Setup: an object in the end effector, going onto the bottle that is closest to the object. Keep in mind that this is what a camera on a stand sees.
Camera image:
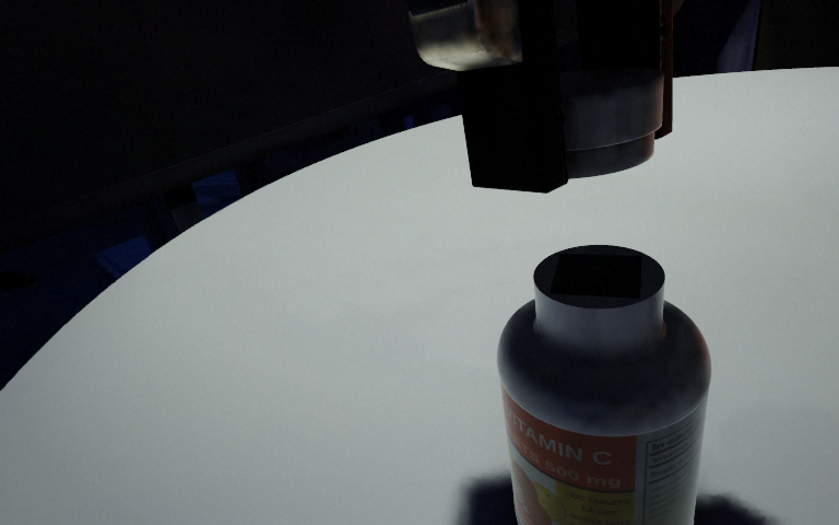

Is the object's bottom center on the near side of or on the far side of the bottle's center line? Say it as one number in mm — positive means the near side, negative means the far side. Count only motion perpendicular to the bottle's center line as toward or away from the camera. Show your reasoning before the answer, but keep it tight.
Bottom at [571, 155], bottle at [596, 273]
Gap along the axis ≈ 30.1 mm
Pushed straight on, it lands at [575, 264]
Its miss has a component of 9.6 px to the far side
Scale that way ≈ 1.93 px/mm
Offset = 9.6 / 1.93 = 5.0 mm
Final answer: -5.0
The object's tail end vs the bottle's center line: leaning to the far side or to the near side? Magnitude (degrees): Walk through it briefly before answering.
If it were straight, the object would be seen about 71° from end-on
It's seen about 75° from end-on
Its tail end leans 75 - 71 = 4° to the far side, so its bottom points to the near side
Final answer: 4° to the far side
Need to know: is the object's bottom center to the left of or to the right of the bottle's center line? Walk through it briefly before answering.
Bottom at [571, 155], bottle at [596, 273]
Gap along the axis ≈ 30.1 mm
Pushed straight on, it lands at [575, 264]
Its miss has a component of 21.3 px left
Scale that way ≈ 4.0 px/mm
Offset = 21.3 / 4.0 = 5.3 mm
Final answer: left
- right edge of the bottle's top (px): [665, 272]
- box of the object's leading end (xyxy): [496, 136, 653, 179]
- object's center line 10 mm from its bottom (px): [570, 113]
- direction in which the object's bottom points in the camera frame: [0.15, 0.90, 0.41]
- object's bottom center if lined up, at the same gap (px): [595, 161]
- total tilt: 3°
